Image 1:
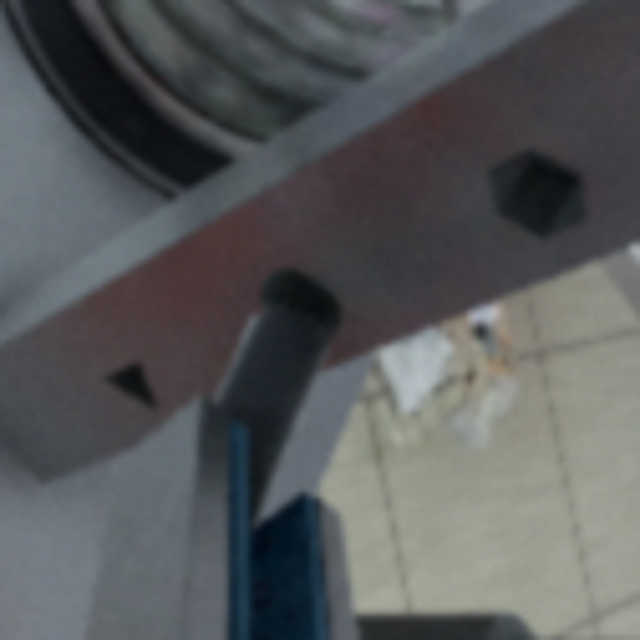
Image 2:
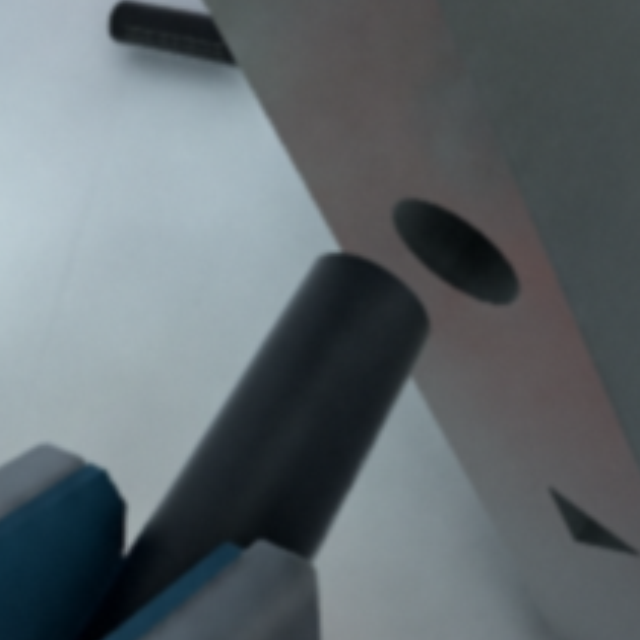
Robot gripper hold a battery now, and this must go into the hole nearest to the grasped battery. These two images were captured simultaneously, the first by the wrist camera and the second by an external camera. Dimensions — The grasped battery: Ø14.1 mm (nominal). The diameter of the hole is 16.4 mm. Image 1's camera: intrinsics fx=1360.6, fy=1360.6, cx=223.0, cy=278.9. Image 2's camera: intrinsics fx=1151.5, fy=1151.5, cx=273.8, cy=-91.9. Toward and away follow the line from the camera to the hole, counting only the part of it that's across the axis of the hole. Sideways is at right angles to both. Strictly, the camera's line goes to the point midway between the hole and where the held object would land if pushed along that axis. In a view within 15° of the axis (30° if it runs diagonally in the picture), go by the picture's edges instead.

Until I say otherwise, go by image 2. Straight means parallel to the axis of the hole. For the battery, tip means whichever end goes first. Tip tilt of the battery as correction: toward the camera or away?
As correction, the tip should be tilted 8° toward the camera.
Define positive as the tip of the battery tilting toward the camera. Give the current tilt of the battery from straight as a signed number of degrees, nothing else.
-8
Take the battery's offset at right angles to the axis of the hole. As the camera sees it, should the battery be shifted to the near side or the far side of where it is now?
the far side
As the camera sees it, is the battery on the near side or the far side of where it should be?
the near side
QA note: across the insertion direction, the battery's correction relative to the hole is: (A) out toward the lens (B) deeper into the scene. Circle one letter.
B
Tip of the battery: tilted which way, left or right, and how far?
5° to the left
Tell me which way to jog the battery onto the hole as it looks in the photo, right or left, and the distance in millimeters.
Right, 4 millimeters
